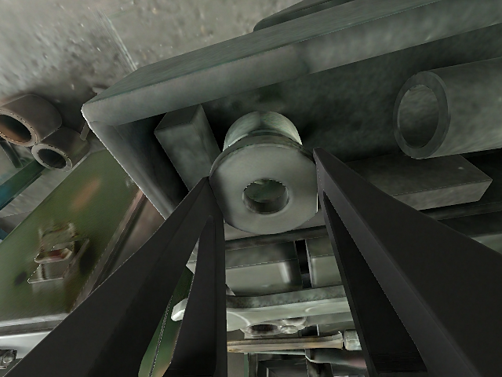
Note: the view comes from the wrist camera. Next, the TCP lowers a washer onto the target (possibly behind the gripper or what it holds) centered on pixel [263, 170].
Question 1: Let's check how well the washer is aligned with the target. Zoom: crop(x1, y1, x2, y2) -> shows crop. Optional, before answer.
crop(190, 80, 360, 250)
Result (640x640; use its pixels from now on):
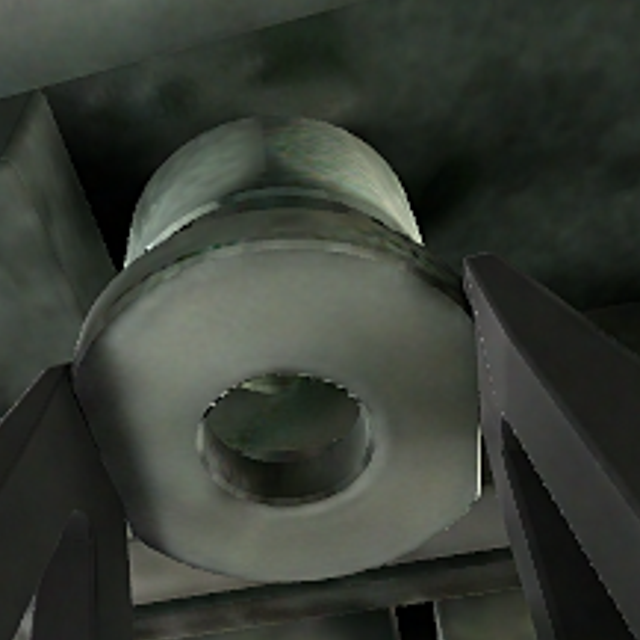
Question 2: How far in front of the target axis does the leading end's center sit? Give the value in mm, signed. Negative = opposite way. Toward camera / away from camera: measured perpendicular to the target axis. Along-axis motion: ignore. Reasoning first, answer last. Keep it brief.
Leading end at (282, 401), target at (278, 340)
Gap along the axis ≈ 13.5 mm
Pushed straight on, it lands at (276, 327)
Its miss has a component of 12.9 px toward the viewer
Scale that way ≈ 6.5 px/mm
Offset = 12.9 / 6.5 = 2.0 mm
Final answer: 2.0
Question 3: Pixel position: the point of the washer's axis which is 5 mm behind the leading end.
(283, 431)
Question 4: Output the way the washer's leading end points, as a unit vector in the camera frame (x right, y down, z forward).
[0.02, -0.64, 0.77]
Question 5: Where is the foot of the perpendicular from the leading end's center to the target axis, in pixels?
(284, 414)
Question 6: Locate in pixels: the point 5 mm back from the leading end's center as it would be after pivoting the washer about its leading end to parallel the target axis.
(284, 433)
